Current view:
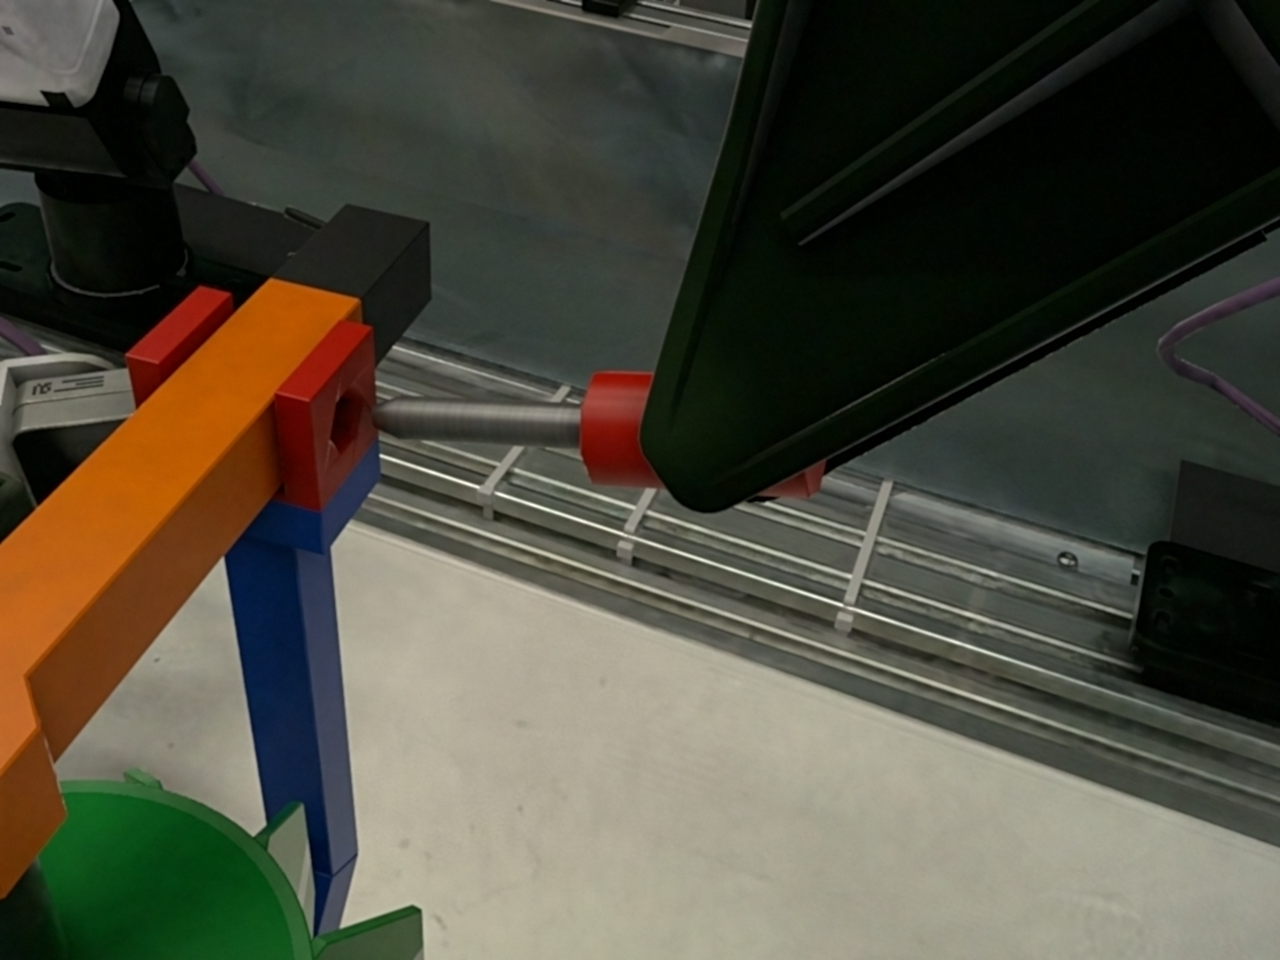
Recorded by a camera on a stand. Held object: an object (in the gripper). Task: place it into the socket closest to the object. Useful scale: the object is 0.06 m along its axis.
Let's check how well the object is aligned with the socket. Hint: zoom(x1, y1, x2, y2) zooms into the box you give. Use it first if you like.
zoom(300, 290, 570, 560)
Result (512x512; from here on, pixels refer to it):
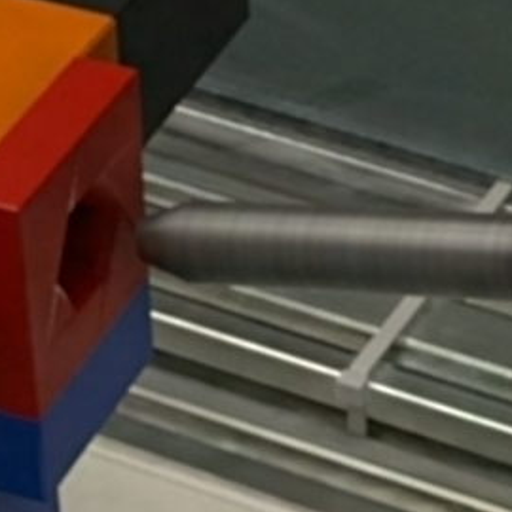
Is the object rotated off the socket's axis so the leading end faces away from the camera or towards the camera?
Away
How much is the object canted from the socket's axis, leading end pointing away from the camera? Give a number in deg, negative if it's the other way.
9
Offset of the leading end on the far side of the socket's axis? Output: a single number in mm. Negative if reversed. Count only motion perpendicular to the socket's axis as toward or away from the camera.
4.8
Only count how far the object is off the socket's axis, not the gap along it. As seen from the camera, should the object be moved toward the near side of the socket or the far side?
near
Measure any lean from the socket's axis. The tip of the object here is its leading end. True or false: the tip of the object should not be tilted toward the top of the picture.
False
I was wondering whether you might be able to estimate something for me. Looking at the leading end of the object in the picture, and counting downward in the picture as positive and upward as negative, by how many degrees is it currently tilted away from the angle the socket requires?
+10°
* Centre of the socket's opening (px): (88, 244)
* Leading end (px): (143, 239)
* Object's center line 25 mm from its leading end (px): (470, 255)
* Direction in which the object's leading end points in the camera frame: [-0.95, -0.06, 0.32]
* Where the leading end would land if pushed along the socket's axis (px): (118, 232)
